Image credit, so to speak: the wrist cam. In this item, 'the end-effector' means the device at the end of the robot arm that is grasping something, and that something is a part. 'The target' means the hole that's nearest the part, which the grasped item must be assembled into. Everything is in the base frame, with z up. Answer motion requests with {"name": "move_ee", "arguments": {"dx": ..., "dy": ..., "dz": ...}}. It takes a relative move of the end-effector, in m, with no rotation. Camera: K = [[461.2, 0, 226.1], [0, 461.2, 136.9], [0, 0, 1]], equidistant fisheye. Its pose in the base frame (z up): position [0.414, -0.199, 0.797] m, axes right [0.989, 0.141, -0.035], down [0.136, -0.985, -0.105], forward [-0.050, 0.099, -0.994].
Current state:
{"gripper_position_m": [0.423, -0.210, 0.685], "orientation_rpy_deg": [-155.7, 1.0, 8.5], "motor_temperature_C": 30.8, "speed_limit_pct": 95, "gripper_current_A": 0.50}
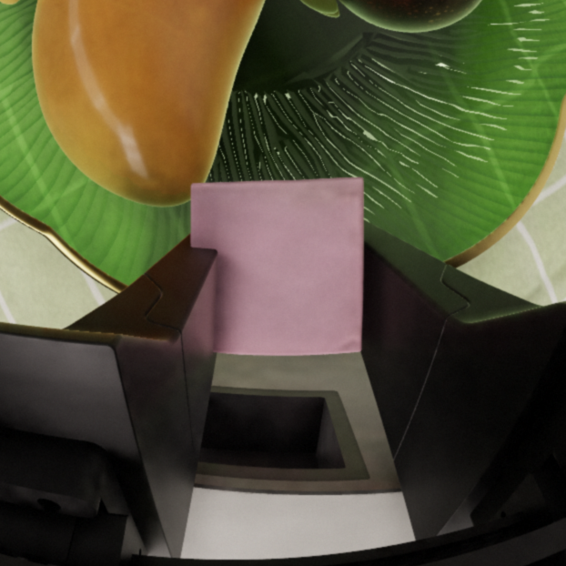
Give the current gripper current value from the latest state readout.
0.50 A
